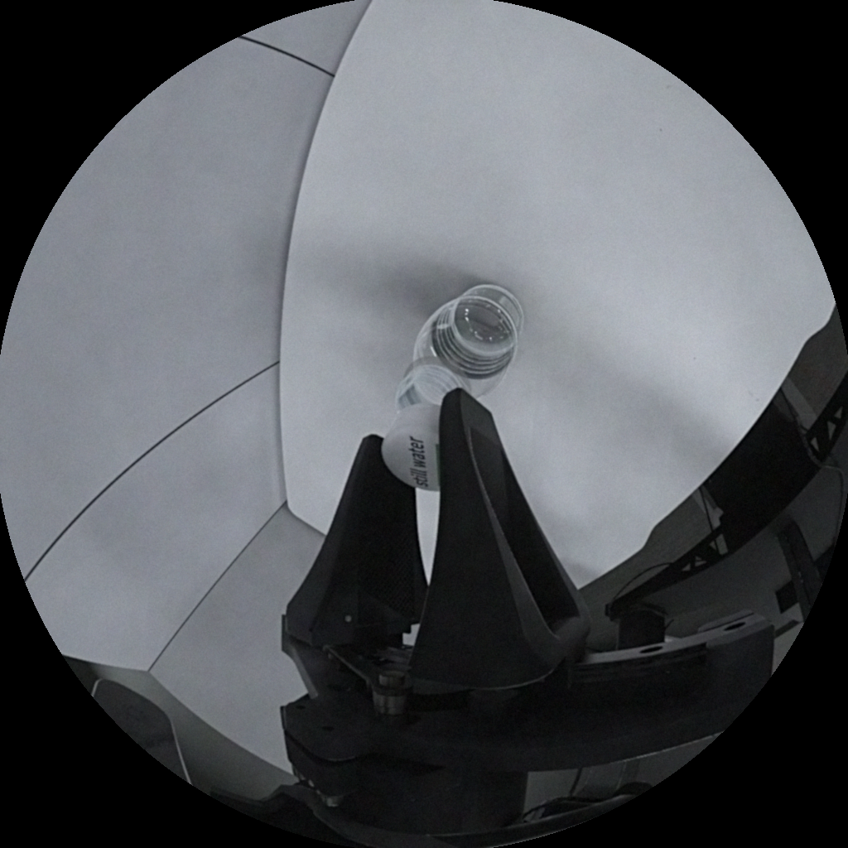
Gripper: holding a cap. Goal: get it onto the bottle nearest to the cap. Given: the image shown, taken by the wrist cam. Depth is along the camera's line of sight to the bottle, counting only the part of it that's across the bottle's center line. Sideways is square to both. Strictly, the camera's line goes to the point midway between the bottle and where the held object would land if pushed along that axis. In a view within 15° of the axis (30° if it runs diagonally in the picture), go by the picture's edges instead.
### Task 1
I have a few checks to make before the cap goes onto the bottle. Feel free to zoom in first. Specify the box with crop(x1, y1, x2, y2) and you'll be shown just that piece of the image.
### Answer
crop(350, 310, 530, 490)
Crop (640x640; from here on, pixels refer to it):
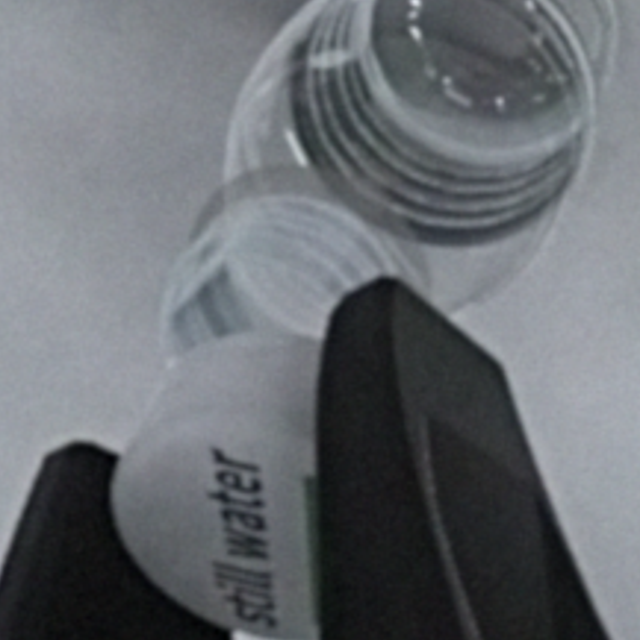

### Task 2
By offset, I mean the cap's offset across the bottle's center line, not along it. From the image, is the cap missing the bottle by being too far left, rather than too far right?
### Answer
No

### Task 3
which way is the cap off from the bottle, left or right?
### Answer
right

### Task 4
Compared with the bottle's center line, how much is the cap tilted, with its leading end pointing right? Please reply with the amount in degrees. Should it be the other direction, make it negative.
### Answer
-7

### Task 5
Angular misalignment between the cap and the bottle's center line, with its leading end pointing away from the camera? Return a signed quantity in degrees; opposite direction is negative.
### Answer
-4

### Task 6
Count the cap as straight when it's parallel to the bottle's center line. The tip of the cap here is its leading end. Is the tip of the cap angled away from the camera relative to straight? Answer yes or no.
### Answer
no
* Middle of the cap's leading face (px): [297, 458]
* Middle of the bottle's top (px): [255, 353]
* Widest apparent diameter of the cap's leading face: 314 px
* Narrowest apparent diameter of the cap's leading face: 221 px
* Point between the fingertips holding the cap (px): [259, 431]
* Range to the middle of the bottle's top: 11.8 cm
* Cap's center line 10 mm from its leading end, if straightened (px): [262, 519]
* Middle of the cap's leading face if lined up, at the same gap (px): [206, 421]
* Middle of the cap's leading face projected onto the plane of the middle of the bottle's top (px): [338, 386]
